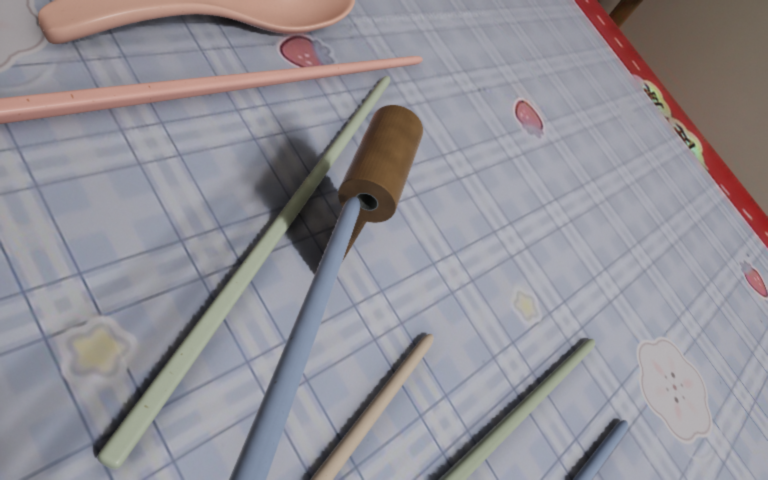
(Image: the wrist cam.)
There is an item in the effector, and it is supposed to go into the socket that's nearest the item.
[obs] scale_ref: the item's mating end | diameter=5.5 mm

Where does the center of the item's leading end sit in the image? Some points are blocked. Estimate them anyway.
(355, 198)
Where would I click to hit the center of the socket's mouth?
(366, 201)
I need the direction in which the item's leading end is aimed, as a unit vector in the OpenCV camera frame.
[0.16, -0.60, 0.78]
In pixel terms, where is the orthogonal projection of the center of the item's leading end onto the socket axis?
(364, 206)
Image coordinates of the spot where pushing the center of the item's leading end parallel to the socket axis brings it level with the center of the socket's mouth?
(357, 194)
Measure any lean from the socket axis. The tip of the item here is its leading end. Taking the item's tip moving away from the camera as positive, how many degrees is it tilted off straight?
14°
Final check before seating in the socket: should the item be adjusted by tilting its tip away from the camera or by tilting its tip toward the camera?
It should be adjusted by tilting its tip 14° toward the camera.
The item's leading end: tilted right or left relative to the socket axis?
left
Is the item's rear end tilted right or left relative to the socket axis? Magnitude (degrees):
right, 2°
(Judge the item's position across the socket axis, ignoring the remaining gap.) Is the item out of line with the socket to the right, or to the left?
left
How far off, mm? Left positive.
3.7 mm
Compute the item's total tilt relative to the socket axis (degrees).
14°
